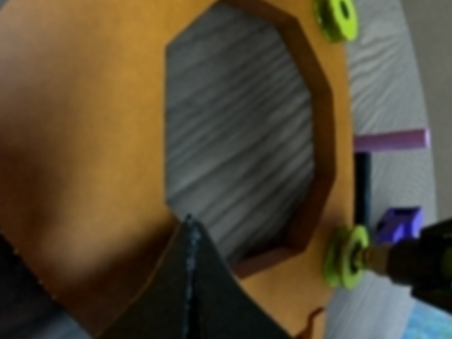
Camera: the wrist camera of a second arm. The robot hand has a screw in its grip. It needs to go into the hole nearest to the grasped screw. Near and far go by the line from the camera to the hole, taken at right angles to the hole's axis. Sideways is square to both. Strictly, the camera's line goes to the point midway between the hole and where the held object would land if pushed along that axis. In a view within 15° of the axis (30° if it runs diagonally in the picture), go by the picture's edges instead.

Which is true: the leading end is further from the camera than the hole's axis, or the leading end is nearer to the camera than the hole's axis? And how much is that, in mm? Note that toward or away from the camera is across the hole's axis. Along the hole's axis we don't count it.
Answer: Hard to tell from this view: probably between 11 mm nearer and 2 mm further. A closer look or another angle would help.
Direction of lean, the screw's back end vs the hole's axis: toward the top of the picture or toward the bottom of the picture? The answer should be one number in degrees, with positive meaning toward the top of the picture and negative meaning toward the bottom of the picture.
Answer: 0
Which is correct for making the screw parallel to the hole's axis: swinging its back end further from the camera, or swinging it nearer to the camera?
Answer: Further
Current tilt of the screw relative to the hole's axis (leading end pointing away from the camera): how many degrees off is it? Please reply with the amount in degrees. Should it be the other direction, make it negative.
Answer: 29
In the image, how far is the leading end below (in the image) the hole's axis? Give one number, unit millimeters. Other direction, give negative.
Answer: 0
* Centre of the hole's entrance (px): (357, 257)
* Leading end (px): (361, 257)
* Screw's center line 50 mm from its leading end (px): (442, 263)
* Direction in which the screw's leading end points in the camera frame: [-0.23, 0.32, 0.92]
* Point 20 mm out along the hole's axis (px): (393, 261)
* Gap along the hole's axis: 5 mm
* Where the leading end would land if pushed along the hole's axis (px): (353, 256)
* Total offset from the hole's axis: 6 mm
